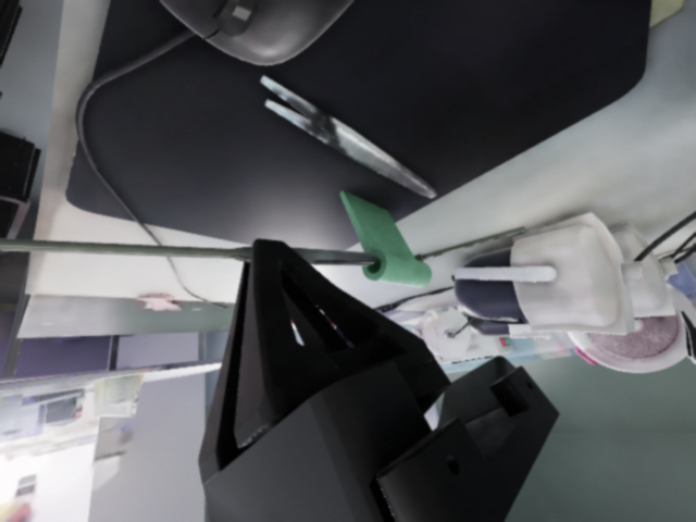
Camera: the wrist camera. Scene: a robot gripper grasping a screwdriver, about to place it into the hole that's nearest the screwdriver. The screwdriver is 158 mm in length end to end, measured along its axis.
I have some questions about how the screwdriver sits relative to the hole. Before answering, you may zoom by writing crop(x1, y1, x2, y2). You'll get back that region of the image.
crop(310, 180, 420, 290)
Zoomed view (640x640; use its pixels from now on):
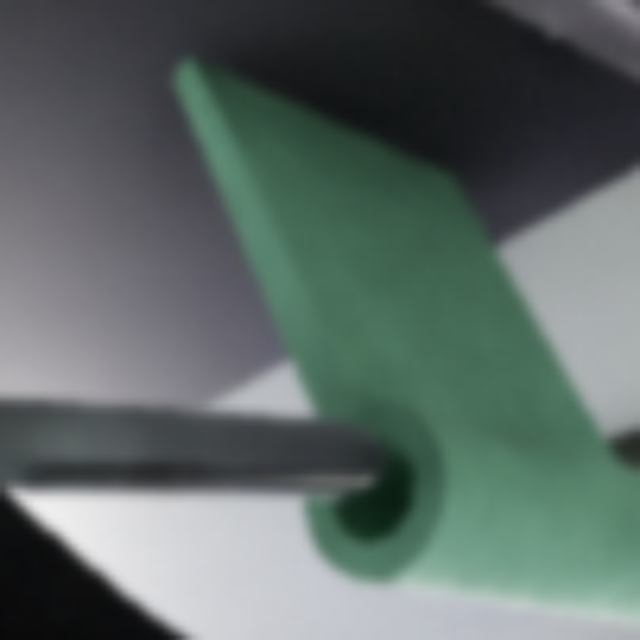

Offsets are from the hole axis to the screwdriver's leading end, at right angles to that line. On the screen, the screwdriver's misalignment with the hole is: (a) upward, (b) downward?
(a) upward

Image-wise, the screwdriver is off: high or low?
High

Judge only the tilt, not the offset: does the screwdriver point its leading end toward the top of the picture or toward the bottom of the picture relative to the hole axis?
Up

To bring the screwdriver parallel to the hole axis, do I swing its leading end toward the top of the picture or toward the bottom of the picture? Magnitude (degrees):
Down, 6.9 deg

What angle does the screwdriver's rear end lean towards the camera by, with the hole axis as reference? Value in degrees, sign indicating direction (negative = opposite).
1.6

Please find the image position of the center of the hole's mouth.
(372, 490)

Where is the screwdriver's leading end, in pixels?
(366, 459)

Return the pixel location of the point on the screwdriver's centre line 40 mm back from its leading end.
(94, 448)

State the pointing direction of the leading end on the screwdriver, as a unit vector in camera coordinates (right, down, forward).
[0.69, 0.02, 0.73]

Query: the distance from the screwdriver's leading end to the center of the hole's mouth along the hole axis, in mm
2 mm

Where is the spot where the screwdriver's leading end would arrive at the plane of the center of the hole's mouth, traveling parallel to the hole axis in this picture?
(376, 462)
